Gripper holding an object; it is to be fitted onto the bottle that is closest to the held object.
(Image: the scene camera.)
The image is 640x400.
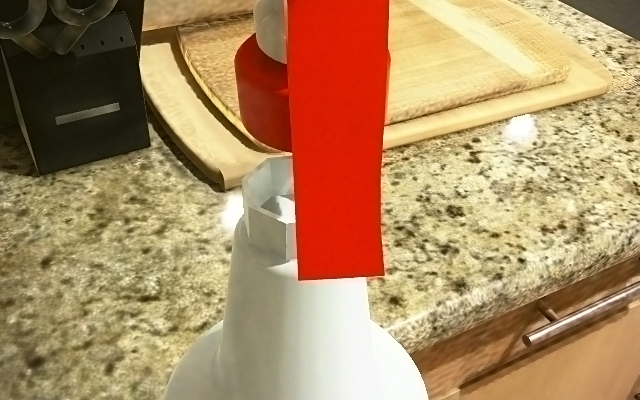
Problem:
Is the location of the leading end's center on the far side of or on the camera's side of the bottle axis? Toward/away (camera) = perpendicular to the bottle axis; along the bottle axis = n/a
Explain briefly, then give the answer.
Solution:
Leading end at (313, 108), bottle at (297, 186)
Gap along the axis ≈ 19.7 mm
Pushed straight on, it lands at (312, 178)
Its miss has a component of 8.1 px away from the camera
Scale that way ≈ 2.52 px/mm
Offset = 8.1 / 2.52 = 3.2 mm
Answer: far side

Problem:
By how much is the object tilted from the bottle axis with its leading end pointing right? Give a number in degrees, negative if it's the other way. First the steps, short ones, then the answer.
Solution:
Leading end at (313, 108)
20 mm back along its center line: (311, 27)
If it were straight, that would be at (315, 24)
The difference has a component of 4.0 px left
At about 4.88 px/mm, that's 4.0 / 4.88 = 0.8 mm
Its top leans asin(0.8 / 20) = 2° that way, so its leading end points right
Answer: 2

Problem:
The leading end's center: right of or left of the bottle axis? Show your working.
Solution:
Leading end at (313, 108), bottle at (297, 186)
Gap along the axis ≈ 19.7 mm
Pushed straight on, it lands at (312, 178)
Its miss has a component of 14.1 px right
Scale that way ≈ 4.16 px/mm
Offset = 14.1 / 4.16 = 3.4 mm
Answer: right

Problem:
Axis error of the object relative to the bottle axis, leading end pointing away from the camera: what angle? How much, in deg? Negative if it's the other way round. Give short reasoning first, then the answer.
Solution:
If it were straight, the object would be seen about 59° from end-on
It's seen about 55° from end-on
Its top leans 59 - 55 = 4° towards the camera, so its leading end points away from the camera
Answer: 4
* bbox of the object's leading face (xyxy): [240, 68, 387, 154]
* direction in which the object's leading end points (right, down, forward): [0.01, 0.73, 0.68]
